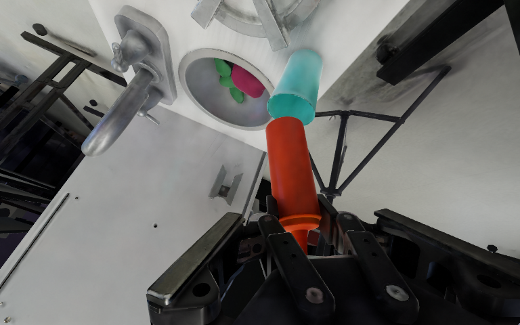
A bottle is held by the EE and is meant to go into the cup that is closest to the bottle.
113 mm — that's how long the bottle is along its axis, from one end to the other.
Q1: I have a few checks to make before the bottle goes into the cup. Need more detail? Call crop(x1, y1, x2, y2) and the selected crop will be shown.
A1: crop(120, 70, 350, 300)
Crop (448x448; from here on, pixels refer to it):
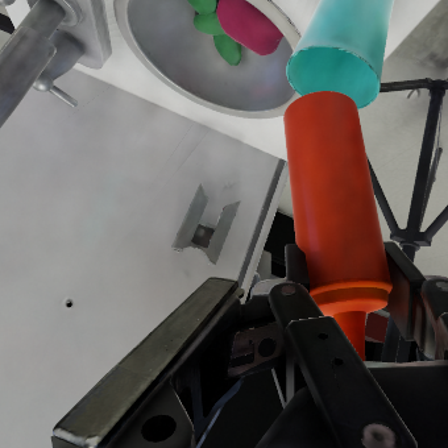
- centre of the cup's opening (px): (331, 81)
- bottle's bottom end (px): (319, 114)
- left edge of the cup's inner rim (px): (287, 68)
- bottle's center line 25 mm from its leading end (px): (326, 158)
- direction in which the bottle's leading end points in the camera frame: [-0.06, -0.87, 0.48]
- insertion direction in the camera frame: [0.31, -0.87, 0.39]
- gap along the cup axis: 2.11 cm
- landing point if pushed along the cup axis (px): (331, 80)
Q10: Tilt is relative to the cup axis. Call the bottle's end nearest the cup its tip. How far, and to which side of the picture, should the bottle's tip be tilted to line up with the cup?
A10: 21° to the right
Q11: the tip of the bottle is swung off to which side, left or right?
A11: left
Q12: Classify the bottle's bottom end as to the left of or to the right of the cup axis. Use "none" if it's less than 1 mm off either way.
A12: none
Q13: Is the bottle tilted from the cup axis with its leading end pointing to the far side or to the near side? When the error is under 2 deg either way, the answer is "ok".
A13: far side
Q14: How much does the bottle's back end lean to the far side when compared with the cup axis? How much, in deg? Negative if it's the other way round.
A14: -7
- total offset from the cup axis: 0.08 cm
